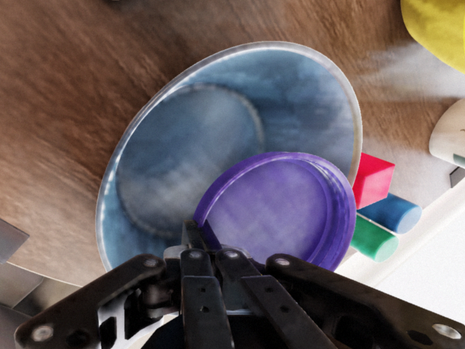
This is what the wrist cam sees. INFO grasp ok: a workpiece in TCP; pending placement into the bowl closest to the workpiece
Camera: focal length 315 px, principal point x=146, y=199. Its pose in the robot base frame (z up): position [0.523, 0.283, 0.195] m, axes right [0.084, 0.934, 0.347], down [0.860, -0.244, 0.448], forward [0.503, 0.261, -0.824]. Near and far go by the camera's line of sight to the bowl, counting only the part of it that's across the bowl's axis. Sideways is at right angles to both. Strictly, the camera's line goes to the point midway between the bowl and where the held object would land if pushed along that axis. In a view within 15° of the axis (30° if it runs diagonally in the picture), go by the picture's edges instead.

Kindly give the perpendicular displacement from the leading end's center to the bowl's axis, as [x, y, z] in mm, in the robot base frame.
[-10.2, -7.6, 0.0]
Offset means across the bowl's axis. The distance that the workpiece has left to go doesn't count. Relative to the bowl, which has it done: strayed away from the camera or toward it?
away
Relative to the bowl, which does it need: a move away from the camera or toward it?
toward
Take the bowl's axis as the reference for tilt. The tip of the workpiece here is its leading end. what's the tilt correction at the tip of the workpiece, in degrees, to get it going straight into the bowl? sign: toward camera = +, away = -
+12°
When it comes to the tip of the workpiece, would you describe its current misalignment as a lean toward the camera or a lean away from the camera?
Away
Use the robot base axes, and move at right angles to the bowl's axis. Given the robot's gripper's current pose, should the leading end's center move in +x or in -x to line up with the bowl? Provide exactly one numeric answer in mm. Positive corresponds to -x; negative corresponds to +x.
10.2
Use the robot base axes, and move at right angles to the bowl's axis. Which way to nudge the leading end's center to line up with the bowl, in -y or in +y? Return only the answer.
-y
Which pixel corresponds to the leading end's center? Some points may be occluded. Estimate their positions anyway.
x=262, y=228
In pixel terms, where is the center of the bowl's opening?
x=240, y=206
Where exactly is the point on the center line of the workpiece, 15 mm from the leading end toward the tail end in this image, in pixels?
x=277, y=240
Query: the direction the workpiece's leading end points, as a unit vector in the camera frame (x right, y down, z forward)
[-0.19, -0.34, 0.92]
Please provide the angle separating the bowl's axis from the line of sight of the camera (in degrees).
47°
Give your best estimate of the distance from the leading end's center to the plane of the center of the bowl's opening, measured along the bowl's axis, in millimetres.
12.0 mm
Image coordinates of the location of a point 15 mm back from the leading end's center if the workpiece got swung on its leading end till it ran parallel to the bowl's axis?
x=280, y=242
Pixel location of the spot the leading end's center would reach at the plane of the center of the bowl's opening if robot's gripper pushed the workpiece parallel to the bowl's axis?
x=250, y=217
